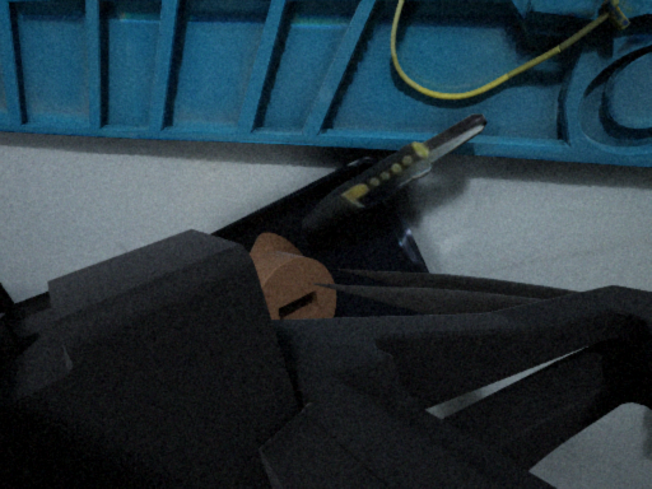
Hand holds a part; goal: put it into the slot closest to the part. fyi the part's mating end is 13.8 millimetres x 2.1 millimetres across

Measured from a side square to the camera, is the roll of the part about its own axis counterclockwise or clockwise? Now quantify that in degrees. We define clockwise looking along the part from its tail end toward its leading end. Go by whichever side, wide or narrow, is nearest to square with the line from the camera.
Counterclockwise, 28°
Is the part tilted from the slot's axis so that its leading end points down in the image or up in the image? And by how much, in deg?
Down, 5°
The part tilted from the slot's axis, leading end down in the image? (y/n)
Yes
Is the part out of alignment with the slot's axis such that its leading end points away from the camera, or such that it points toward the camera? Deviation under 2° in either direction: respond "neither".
Toward
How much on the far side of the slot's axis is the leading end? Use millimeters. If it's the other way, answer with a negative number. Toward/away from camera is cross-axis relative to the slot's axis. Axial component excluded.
-6
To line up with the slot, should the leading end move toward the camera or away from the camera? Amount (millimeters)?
Away, 6 mm
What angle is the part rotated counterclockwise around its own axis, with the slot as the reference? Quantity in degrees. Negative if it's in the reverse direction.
0
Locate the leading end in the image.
(325, 276)
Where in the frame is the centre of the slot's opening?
(299, 307)
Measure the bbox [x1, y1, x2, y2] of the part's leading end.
[312, 268, 338, 284]
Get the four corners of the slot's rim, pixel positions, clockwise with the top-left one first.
(277, 309), (315, 289), (319, 305), (281, 326)
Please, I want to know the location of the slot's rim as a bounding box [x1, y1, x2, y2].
[277, 289, 319, 326]
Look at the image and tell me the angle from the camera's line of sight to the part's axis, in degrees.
48°
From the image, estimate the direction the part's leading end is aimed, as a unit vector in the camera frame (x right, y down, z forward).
[-0.74, -0.06, 0.67]
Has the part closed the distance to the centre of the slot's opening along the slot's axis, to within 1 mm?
No
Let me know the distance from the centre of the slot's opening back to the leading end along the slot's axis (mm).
16 mm
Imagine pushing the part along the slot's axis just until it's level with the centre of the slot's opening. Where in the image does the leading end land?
(299, 268)
